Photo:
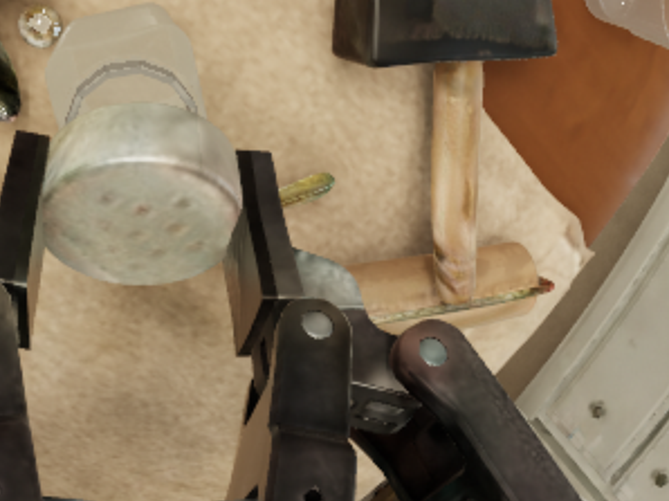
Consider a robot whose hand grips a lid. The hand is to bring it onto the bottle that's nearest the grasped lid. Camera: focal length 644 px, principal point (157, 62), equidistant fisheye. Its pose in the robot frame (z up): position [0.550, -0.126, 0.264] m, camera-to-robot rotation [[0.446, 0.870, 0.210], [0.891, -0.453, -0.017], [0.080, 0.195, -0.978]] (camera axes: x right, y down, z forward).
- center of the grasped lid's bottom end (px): (139, 172)
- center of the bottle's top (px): (133, 133)
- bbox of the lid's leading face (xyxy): [41, 98, 237, 232]
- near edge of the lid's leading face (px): (122, 97)
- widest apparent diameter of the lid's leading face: 196 px
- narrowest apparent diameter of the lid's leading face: 133 px
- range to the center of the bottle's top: 16.6 cm
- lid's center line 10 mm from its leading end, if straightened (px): (142, 190)
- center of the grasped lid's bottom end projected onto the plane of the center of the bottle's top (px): (132, 127)

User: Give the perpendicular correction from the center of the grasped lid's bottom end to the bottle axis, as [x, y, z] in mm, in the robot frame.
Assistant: [1.4, -0.6, 0.0]

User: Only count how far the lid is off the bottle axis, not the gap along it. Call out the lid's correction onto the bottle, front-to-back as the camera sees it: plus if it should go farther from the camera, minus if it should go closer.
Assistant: +1.6 mm

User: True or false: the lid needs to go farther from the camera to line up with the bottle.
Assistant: True

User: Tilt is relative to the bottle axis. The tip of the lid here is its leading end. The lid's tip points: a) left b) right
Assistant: b

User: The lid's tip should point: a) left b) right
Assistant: a

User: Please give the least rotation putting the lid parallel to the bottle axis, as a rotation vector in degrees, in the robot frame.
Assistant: [-14, -21, 0]

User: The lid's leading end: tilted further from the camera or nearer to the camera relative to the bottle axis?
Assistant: nearer

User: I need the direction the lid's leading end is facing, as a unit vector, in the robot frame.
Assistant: [-0.36, 0.24, -0.90]
